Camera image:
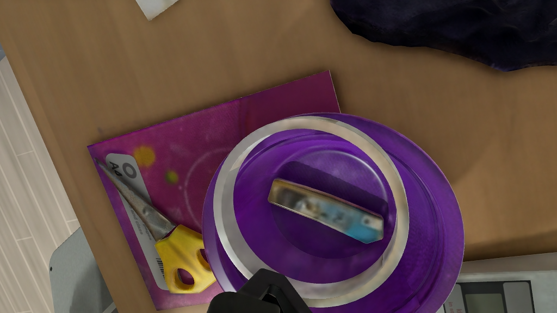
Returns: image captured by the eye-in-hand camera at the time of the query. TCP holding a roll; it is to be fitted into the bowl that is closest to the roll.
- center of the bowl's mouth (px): (323, 244)
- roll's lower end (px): (309, 207)
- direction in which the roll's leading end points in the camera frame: [0.30, -0.18, 0.94]
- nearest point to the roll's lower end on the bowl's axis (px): (320, 267)
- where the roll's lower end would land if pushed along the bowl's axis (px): (313, 191)
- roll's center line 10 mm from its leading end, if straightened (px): (306, 215)
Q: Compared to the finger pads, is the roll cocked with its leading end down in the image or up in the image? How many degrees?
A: 0 degrees
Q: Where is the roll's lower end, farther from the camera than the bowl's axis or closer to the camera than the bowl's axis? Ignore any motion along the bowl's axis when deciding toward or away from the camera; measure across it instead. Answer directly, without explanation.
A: closer
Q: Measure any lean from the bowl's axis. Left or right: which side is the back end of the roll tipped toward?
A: Left
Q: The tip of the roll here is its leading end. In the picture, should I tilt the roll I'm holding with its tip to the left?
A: Yes
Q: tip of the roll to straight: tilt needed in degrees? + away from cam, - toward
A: -3°
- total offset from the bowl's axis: 35 mm
